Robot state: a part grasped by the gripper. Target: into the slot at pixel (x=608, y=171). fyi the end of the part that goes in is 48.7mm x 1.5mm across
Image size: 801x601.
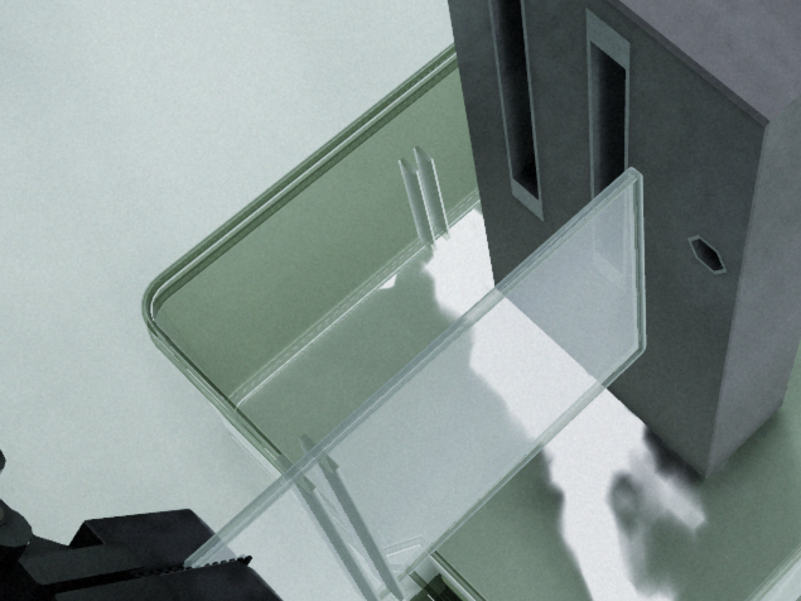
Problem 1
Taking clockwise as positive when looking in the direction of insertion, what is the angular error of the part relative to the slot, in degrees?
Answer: -3°

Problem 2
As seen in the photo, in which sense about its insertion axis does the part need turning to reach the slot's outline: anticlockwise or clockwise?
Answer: clockwise

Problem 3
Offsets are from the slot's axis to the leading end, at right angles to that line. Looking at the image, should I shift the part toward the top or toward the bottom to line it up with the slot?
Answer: Shift it toward the top of the image.

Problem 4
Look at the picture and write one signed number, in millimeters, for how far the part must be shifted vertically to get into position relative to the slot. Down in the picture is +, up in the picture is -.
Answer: -12.9 mm
